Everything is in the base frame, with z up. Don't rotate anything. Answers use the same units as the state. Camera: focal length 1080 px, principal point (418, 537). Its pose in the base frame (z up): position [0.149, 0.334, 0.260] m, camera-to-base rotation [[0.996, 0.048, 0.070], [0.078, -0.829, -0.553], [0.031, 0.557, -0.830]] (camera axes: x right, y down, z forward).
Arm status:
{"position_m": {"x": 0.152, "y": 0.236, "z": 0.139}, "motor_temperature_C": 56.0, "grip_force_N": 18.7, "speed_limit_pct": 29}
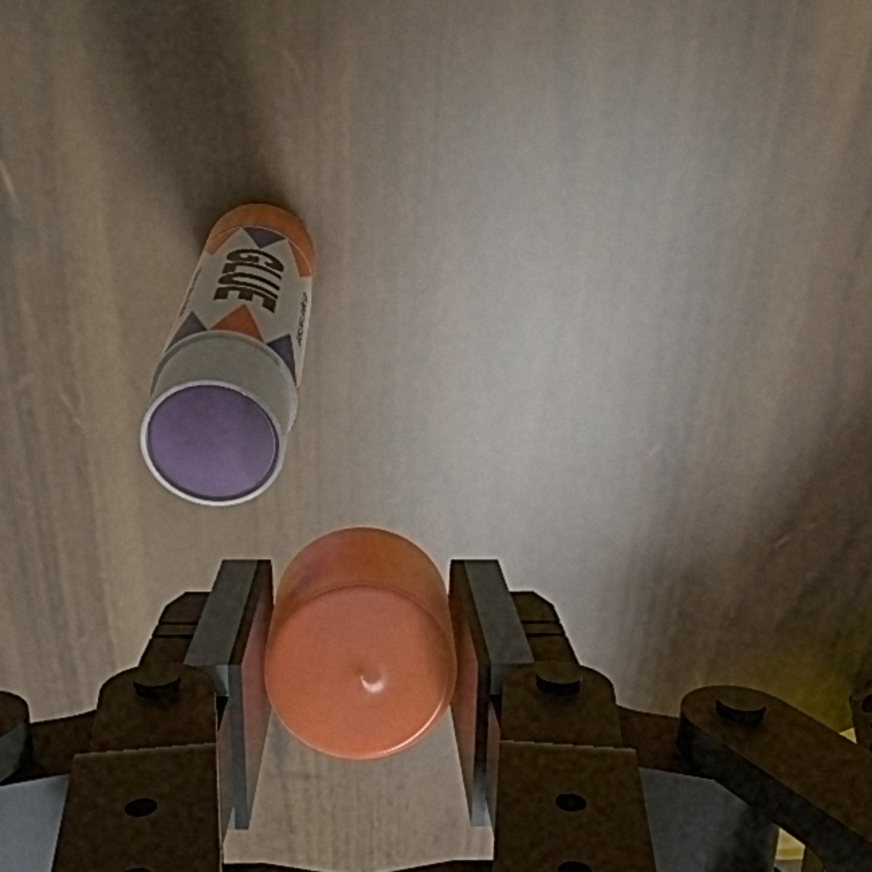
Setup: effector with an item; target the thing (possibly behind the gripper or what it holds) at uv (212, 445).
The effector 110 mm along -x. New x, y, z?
{"x": 0.042, "y": 0.236, "z": 0.139}

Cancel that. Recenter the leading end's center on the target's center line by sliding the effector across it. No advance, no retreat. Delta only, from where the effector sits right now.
{"x": -0.027, "y": 0.011, "z": 0.000}
